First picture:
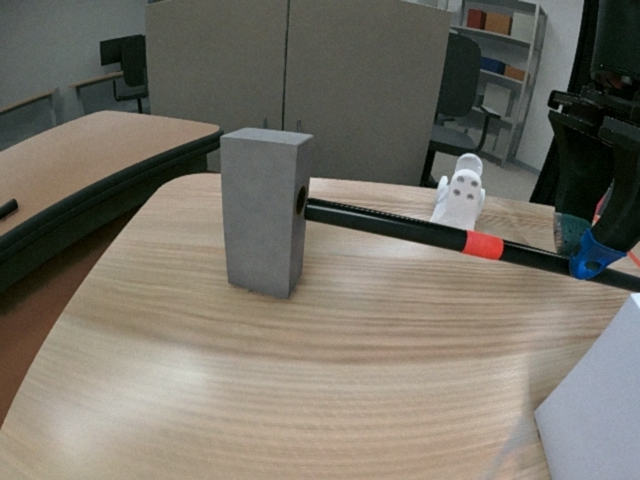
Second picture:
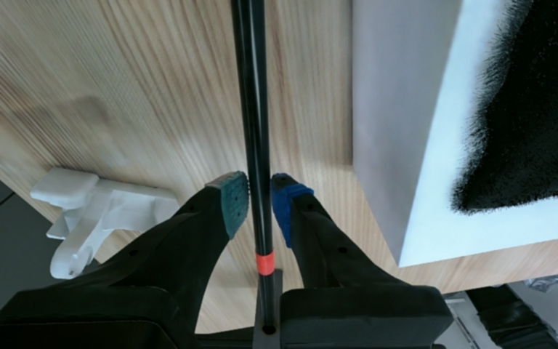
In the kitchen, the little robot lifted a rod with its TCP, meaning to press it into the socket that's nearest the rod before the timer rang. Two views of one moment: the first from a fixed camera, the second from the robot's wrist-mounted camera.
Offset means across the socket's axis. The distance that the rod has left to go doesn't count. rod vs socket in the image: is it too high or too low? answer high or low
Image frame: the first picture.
low
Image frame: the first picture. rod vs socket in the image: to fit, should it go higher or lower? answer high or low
high
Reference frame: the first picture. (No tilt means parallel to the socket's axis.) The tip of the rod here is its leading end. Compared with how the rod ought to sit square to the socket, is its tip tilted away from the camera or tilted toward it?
Toward it
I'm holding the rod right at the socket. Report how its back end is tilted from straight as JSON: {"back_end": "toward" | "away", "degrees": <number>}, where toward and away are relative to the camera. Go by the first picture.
{"back_end": "away", "degrees": 5}
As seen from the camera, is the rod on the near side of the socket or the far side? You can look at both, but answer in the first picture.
far
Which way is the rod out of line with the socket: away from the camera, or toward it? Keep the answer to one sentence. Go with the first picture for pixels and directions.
It is out of line away from the camera.
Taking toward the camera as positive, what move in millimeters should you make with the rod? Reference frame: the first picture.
2 mm
